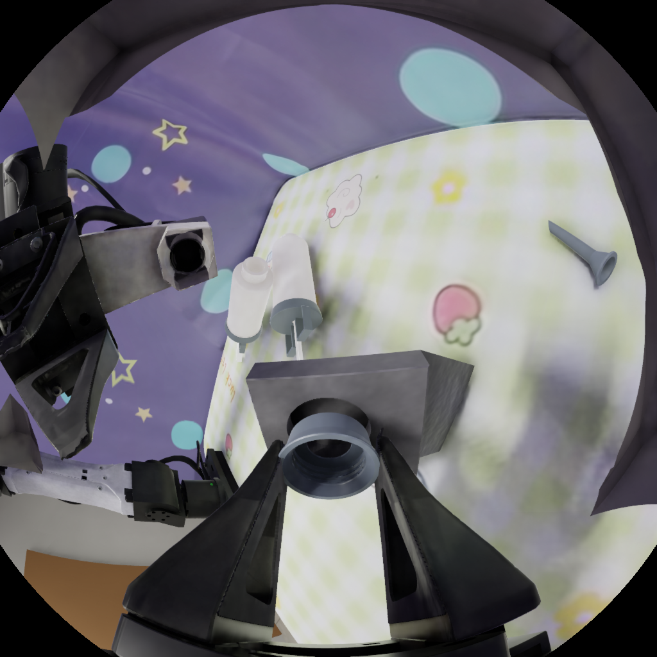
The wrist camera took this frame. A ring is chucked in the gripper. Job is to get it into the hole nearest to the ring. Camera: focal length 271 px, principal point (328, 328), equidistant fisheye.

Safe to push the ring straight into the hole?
Yes. It's lined up and straight, so slide it straight in.
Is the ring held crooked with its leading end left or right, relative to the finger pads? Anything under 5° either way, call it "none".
none
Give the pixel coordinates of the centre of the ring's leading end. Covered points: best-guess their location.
(329, 442)
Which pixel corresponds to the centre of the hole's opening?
(328, 431)
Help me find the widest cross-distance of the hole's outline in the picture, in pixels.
84
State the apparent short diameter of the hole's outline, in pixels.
61
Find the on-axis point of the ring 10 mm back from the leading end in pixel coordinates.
(328, 460)
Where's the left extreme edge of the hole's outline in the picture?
(286, 428)
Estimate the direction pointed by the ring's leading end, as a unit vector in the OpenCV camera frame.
[0.02, -0.33, 0.94]
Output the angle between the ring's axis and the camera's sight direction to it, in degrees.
43
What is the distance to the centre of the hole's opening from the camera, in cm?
11.2 cm
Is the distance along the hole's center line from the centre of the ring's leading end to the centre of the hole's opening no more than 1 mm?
No
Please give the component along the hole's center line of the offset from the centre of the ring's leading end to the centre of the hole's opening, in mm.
6.3
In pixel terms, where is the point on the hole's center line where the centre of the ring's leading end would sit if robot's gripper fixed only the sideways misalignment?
(327, 442)
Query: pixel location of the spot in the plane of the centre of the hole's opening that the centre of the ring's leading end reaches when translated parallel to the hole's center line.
(329, 431)
